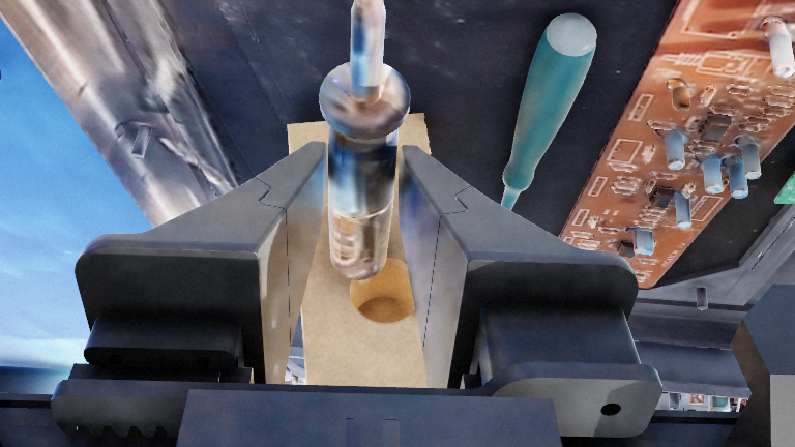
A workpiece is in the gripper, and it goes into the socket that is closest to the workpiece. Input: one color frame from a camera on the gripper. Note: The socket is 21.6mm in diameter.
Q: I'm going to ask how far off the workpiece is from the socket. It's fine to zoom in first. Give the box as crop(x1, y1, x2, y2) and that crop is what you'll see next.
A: crop(230, 100, 510, 380)
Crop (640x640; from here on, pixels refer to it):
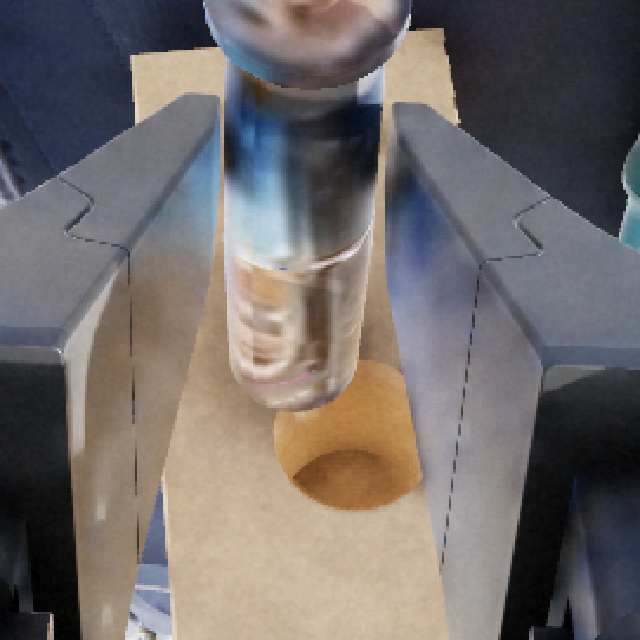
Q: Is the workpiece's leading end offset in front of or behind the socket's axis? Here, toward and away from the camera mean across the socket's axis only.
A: Behind
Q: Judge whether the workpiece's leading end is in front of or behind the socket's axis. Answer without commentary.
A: Behind
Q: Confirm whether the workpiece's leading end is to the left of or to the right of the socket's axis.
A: Left
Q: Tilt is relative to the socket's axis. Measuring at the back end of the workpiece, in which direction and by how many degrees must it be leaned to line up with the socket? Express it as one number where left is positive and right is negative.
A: +2°
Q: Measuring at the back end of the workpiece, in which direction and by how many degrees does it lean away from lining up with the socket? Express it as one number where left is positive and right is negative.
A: -2°
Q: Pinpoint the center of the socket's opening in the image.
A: [355, 433]
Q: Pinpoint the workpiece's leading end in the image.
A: [293, 358]
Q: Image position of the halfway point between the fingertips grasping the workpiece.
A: [320, 126]
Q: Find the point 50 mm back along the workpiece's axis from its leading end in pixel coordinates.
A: [301, 160]
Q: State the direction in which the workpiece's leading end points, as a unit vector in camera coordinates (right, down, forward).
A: [-0.06, 0.47, 0.88]
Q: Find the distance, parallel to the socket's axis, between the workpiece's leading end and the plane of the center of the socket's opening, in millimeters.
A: 1.6 mm
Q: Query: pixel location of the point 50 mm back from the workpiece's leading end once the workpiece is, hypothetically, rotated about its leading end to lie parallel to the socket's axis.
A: [287, 163]
